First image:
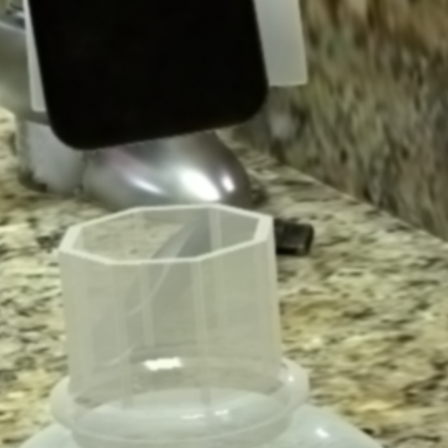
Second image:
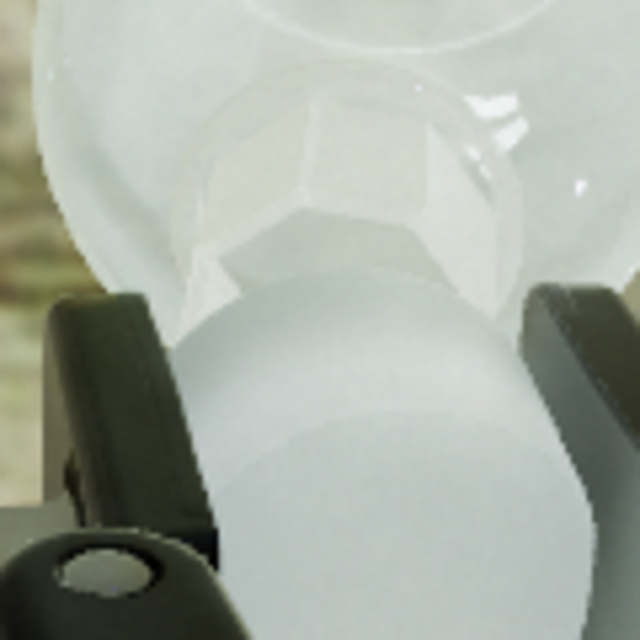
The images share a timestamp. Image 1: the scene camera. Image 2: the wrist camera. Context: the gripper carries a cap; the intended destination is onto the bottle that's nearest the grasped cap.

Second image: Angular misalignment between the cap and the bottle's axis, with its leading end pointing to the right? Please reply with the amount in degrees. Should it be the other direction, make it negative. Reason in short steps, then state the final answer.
Leading end at [333, 457]
10 mm back along its center line: [360, 536]
If it were straight, that would be at [323, 537]
The difference has a component of 36.8 px to the right
At about 15.44 px/mm, that's 36.8 / 15.44 = 2.4 mm
Its tail end leans asin(2.4 / 10) = 14° that way, so its leading end points to the left
Answer: -14
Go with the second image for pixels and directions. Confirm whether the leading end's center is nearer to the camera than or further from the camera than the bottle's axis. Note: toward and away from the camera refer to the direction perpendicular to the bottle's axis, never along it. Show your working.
The second image: leading end at [333, 457], bottle at [333, 335]
The first image: leading end at [170, 97], bottle at [166, 233]
Let g be the gap along the axis, d the offset away from the second image's camera, and s the offset to the right in the second image
s ≈ 1.0 mm
In the second image it looks 8.2 mm out along the axis: 0.48 g + 0.88 d - 0.01 s = 8.2
In the first image it looks 14.2 mm out along the axis: 0.96 g - 0.01 d + 0.27 s = 14.2
Solving: g = 14.5 mm, d = 1.4 mm
Answer: Further
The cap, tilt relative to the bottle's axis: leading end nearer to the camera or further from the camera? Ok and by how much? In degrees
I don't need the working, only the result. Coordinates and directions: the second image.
2° further
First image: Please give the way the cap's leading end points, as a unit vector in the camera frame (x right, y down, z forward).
[0.10, 0.99, 0.04]
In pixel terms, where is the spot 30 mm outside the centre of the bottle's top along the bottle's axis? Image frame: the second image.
[304, 564]
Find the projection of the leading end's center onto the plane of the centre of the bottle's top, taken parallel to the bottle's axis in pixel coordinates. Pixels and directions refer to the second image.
[345, 355]
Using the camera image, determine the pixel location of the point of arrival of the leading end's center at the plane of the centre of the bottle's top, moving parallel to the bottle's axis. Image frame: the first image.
[180, 229]
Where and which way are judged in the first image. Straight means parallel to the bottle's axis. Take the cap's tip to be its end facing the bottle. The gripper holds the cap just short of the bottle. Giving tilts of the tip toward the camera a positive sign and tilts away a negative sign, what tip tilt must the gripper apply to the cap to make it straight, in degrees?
-14°
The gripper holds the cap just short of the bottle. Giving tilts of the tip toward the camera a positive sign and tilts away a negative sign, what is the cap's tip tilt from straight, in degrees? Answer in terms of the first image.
+14°
